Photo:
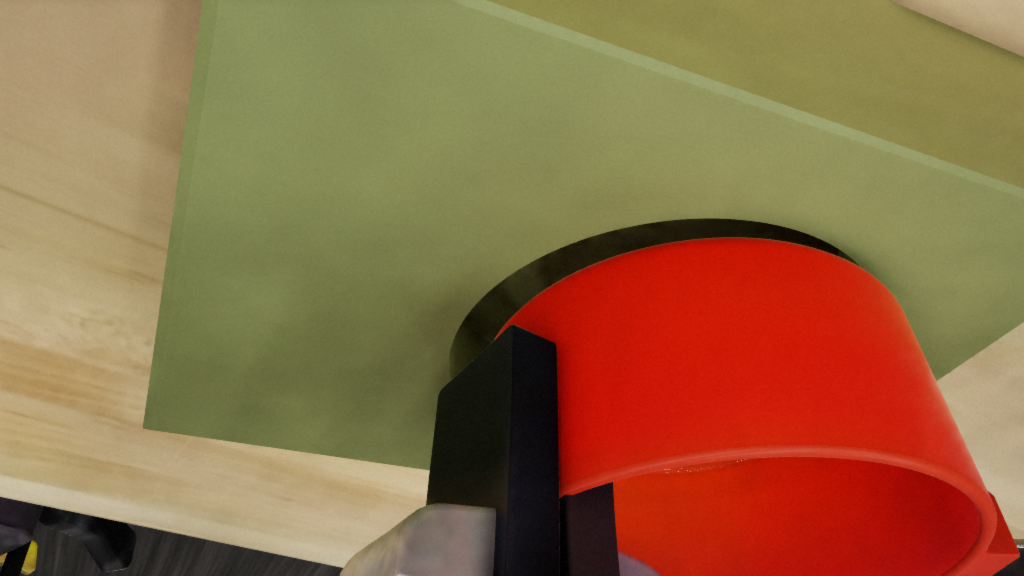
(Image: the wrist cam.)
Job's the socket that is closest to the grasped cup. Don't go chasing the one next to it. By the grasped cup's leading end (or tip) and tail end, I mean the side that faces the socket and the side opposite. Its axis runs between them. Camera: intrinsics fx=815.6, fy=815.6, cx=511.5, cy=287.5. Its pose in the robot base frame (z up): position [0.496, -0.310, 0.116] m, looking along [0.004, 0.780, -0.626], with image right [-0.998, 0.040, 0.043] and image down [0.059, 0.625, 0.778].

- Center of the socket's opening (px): [660, 364]
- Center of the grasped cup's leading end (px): [685, 368]
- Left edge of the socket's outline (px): [458, 400]
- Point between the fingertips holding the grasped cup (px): [522, 377]
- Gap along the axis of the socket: 1.4 mm
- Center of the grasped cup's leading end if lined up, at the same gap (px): [661, 371]

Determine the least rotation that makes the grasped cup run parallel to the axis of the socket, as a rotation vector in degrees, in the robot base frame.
[-1, -1, 0]

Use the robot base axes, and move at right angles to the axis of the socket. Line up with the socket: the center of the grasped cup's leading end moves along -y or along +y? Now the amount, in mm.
+y, 0.5 mm

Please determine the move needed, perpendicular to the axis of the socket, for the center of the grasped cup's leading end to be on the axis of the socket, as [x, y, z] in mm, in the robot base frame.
[4.1, 0.5, 0.0]

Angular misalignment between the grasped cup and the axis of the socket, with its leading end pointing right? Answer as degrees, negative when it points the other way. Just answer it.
1.2

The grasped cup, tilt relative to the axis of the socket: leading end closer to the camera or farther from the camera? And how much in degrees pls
Farther, 0.8°

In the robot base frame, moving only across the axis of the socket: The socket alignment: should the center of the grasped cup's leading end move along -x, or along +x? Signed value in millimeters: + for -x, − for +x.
-4.1
